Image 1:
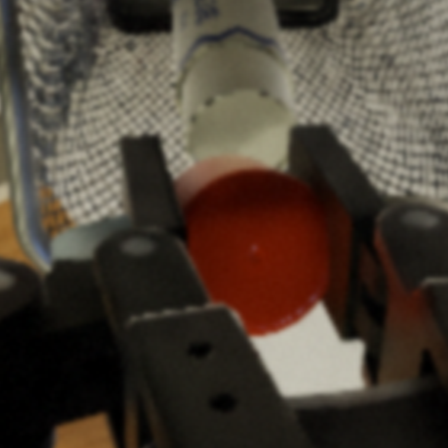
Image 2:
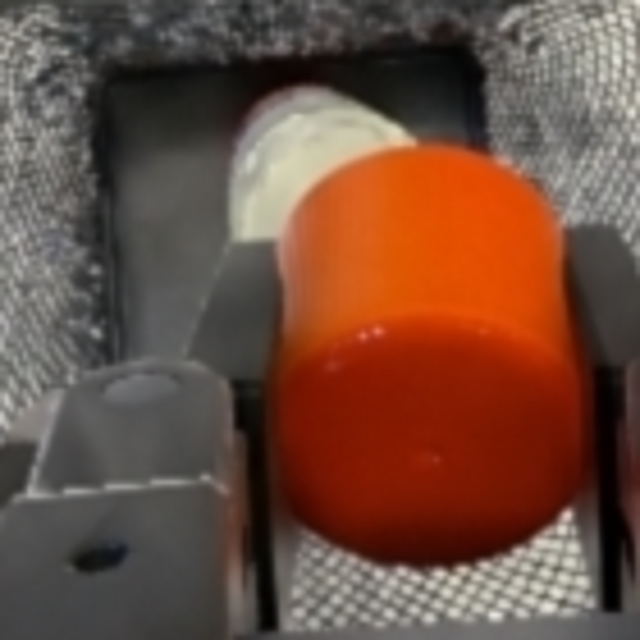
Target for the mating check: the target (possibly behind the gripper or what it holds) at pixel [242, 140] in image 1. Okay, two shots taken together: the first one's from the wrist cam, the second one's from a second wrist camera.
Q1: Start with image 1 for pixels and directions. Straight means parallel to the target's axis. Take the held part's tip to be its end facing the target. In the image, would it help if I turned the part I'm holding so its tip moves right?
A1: Yes
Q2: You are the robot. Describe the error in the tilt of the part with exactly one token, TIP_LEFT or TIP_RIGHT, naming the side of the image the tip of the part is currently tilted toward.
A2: TIP_LEFT
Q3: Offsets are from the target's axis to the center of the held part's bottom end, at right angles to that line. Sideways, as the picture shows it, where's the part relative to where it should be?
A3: Too far left
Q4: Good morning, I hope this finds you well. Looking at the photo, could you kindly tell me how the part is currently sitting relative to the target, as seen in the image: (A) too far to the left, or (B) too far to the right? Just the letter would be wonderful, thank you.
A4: A
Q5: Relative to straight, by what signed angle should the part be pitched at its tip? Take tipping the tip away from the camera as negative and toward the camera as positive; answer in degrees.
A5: +27°
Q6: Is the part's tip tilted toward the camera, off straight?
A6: No.
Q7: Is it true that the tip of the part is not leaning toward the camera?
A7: Yes
